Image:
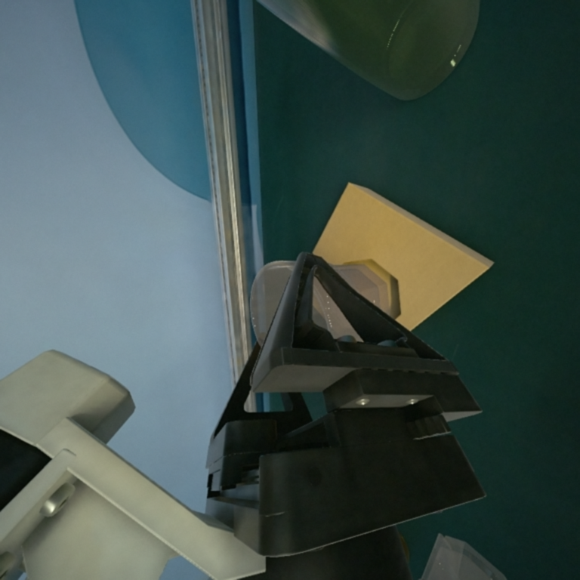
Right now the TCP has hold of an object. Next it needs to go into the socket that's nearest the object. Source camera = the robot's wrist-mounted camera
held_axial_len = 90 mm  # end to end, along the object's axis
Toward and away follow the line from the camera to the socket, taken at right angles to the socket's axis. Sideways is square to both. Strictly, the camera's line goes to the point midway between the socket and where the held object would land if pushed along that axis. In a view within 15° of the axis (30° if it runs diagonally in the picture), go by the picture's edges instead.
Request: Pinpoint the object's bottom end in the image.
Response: [355, 297]
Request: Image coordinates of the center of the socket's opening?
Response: [360, 296]
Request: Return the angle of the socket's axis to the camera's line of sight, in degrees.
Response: 32°
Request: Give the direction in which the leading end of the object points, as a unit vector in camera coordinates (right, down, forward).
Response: [0.76, -0.17, 0.63]
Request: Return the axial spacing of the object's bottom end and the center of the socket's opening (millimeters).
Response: 2.6 mm
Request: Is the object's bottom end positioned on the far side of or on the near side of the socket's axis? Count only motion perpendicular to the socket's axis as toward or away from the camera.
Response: far side
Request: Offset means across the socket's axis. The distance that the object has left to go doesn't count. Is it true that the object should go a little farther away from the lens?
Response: No
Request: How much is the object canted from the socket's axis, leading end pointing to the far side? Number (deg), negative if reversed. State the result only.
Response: -1
